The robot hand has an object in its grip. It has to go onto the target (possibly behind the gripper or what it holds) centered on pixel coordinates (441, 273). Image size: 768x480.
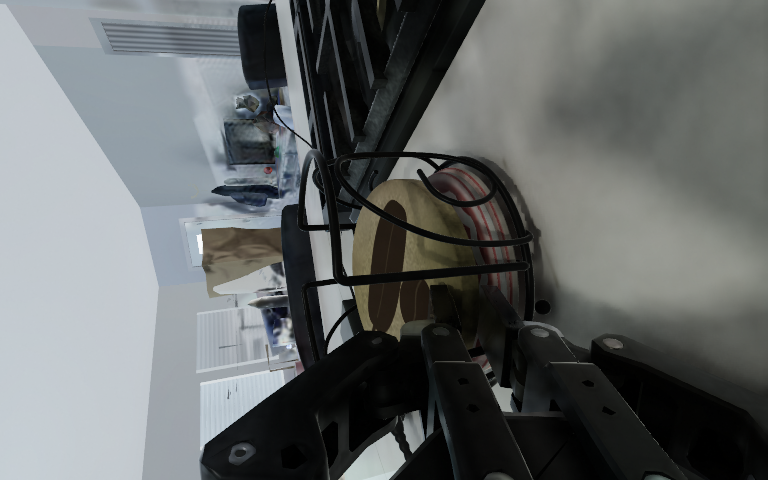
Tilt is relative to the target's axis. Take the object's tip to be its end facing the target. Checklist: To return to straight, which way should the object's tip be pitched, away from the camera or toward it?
The tip should be pitched 11° toward the camera.
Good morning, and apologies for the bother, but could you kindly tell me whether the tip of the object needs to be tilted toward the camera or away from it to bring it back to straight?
Toward
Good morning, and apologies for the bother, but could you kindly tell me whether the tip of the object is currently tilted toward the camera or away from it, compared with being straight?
Away
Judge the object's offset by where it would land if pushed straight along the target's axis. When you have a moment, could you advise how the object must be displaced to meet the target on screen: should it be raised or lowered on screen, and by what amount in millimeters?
Raised, 1.4 mm
